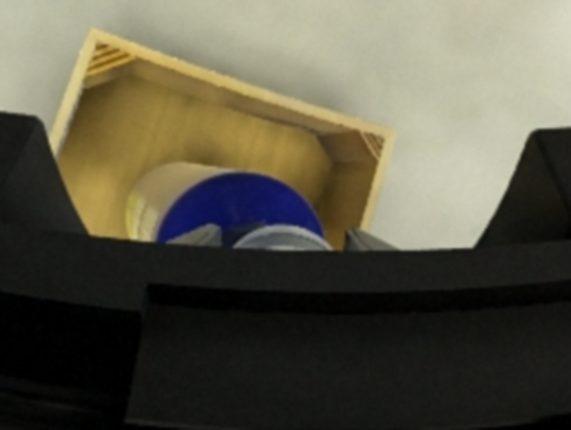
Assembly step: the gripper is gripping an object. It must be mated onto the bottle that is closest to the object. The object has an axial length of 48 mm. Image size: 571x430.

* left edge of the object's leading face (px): [218, 283]
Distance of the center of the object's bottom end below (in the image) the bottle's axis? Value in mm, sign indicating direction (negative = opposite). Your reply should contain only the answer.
0.6
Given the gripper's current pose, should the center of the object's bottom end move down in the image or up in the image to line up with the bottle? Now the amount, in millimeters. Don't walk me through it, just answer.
0.6 mm up
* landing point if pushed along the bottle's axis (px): [263, 272]
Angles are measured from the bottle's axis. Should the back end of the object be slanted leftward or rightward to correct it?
It should be slanted rightward.
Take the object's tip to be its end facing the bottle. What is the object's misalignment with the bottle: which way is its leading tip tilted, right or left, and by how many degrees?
Right, 14.9 degrees
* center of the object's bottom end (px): [282, 284]
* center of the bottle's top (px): [263, 270]
